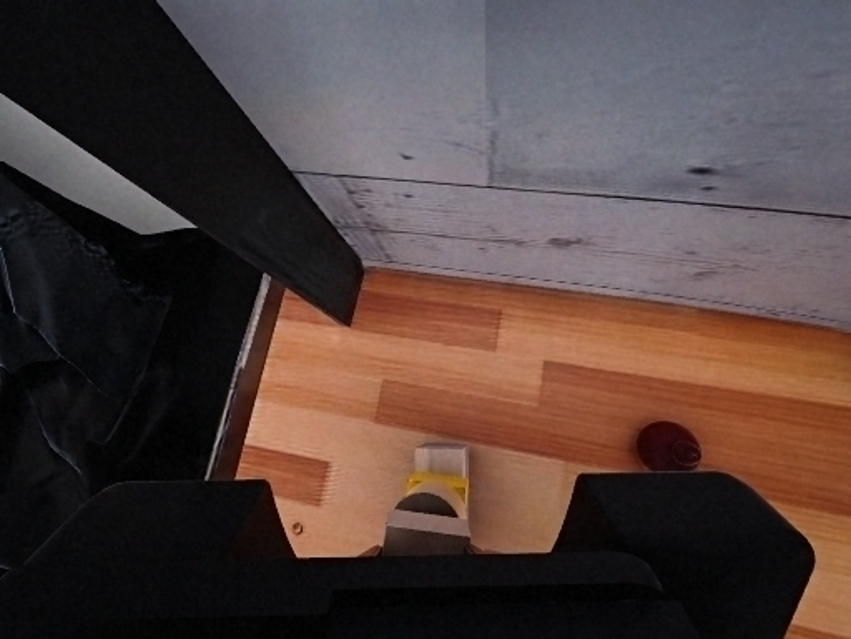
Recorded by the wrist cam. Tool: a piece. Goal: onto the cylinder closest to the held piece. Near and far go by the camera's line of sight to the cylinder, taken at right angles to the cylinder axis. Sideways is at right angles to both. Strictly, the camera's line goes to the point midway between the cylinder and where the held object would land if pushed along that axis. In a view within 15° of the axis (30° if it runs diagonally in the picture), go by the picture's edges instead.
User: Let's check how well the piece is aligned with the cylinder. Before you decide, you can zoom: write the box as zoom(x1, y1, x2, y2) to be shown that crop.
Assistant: zoom(320, 440, 510, 630)
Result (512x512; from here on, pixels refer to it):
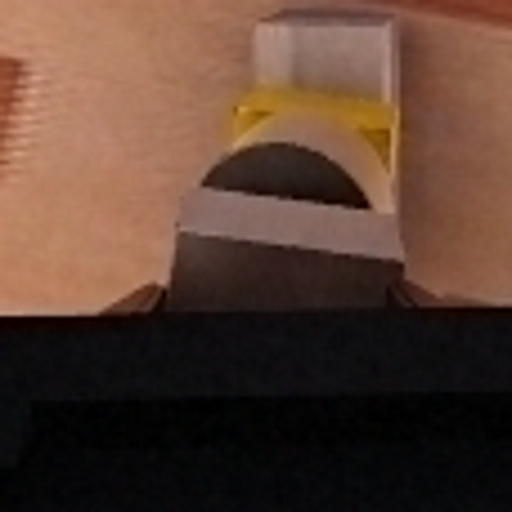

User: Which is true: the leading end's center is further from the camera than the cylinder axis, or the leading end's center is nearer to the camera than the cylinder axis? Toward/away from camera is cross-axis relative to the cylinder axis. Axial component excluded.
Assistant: Further

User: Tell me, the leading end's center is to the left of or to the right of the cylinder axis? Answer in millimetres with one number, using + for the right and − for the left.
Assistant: 3

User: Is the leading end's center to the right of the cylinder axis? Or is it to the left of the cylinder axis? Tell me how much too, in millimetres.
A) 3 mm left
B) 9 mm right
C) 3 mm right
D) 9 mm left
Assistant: C

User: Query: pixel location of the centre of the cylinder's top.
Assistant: [279, 249]

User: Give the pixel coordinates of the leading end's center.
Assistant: [274, 304]

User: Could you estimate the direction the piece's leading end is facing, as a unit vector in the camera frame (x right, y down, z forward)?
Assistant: [-0.02, 0.06, 1.00]

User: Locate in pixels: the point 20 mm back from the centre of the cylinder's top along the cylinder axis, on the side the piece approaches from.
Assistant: [256, 292]

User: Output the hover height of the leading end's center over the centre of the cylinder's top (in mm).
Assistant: 8 mm

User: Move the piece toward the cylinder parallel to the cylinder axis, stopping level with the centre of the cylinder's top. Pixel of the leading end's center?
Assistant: [282, 286]
